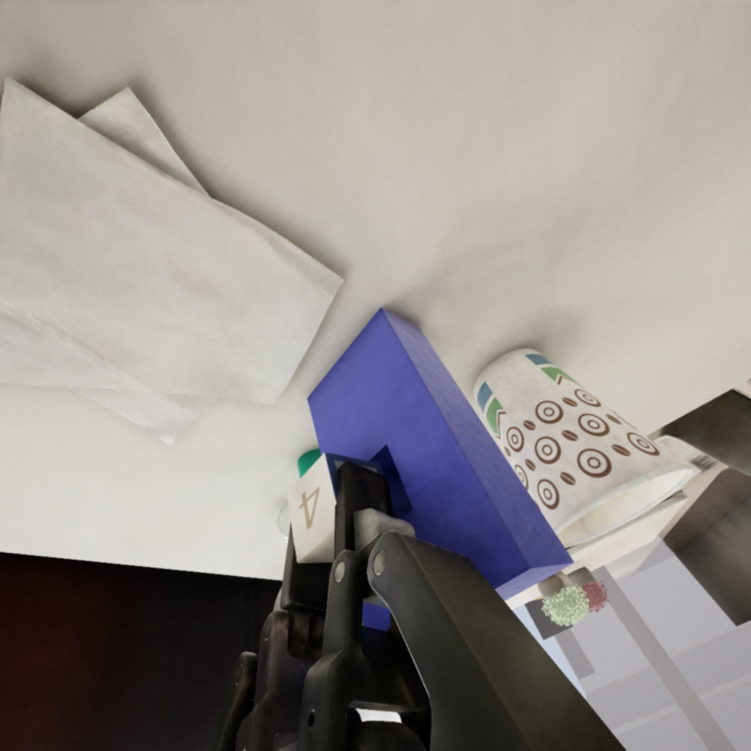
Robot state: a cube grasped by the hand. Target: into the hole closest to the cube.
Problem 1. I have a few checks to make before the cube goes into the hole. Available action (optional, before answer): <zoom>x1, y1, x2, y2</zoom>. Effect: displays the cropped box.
<zoom>260, 420, 480, 640</zoom>
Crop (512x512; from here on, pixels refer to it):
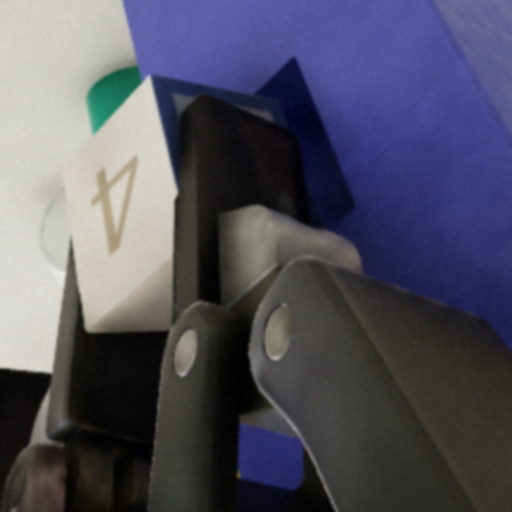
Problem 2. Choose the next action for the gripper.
Shift the cube 7.2 mm up in the image and 2.8 mm towards the camera. Then push it straight in.
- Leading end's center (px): (254, 211)
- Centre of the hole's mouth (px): (270, 172)
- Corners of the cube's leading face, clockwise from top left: (190, 183), (279, 98), (333, 247), (227, 331)
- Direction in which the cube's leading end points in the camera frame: [0.74, 0.30, 0.60]
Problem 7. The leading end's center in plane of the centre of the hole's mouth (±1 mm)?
Yes
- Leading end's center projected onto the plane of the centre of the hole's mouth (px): (257, 212)
